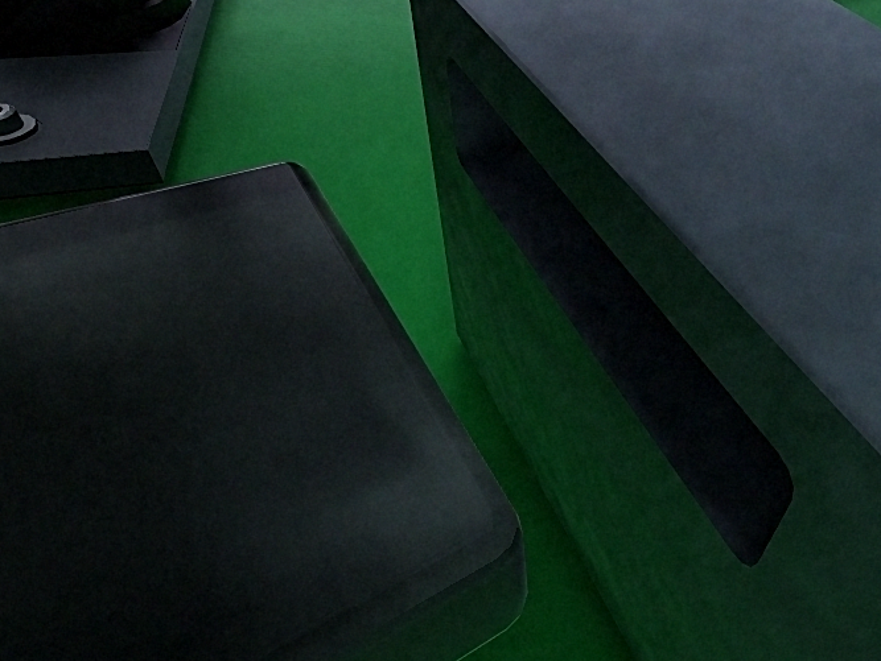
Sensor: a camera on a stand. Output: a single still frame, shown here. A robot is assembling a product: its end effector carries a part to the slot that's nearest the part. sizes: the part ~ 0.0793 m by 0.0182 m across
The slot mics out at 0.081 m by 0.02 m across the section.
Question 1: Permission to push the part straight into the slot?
Not yet. Tilt the part's rear end 3 degrees further from the camera, pivoting on its leading end. Roll it 5 degrees clockwise, as seen from its rear end. Move the part 2 mm toward the top of the picture and 17 mm nearer to the camera. Then push it straight in.
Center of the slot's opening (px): x=568, y=263
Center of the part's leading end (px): x=397, y=337
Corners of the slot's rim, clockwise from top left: x=444, y=48, x=802, y=481, x=749, y=577, x=456, y=159
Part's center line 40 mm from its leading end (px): x=24, y=477
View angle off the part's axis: 82 degrees
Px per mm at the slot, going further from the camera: 2.8
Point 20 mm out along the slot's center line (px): x=411, y=317
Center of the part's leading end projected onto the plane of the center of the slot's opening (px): x=535, y=289
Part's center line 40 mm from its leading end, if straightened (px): x=28, y=467
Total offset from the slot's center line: 17 mm
